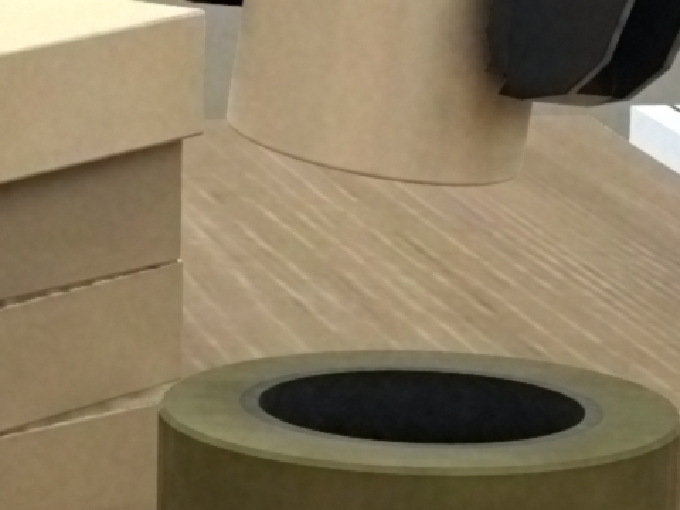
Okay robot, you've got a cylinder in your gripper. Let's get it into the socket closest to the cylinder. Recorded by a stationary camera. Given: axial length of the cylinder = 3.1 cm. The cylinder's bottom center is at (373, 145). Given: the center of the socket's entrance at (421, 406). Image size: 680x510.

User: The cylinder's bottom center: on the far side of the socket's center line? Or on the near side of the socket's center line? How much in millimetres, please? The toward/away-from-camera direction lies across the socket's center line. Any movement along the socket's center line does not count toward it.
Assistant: 8.7 mm to the near side
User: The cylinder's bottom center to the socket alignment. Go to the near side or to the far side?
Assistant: far side
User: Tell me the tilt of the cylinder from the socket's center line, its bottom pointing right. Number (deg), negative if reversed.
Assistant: -7.9
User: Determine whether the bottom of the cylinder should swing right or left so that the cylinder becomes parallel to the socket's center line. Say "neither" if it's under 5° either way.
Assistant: right
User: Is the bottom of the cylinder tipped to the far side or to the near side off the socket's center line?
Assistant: far side
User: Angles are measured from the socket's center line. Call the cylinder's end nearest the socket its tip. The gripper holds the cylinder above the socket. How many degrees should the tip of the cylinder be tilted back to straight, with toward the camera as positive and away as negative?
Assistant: +2.4°
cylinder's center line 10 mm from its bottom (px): (390, 43)
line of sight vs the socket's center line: 77.0°
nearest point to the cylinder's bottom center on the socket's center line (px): (430, 131)
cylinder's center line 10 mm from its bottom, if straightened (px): (376, 41)
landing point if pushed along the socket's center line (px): (365, 424)
